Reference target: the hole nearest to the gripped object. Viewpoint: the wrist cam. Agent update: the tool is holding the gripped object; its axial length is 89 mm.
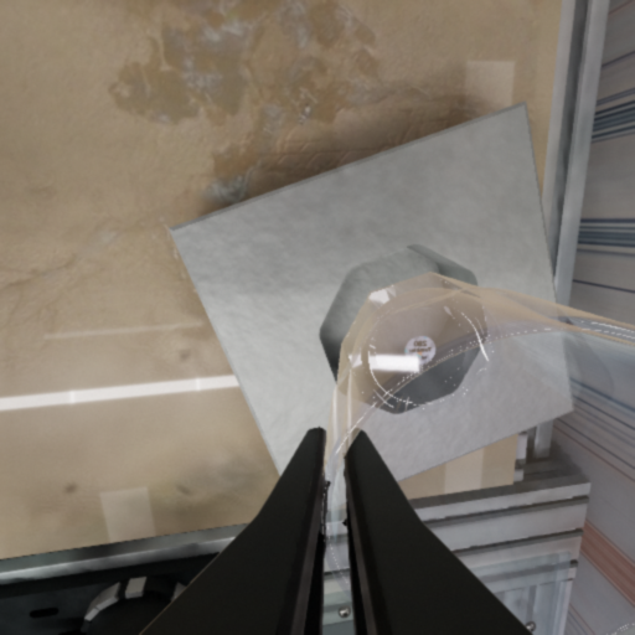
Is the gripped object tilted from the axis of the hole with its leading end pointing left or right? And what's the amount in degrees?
9° right

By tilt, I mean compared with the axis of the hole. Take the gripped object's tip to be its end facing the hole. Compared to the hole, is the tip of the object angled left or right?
Right.

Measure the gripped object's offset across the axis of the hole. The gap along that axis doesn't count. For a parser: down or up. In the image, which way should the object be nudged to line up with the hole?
up

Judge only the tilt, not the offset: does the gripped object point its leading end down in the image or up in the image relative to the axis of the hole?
Up

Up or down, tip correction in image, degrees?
Down 3°
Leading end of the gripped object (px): [418, 347]
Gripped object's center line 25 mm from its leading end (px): [435, 373]
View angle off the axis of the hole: 28°
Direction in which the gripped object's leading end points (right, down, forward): [0.01, -0.30, 0.95]
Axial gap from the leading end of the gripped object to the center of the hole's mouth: 8.2 mm
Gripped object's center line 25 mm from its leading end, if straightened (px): [446, 370]
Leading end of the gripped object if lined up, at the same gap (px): [413, 339]
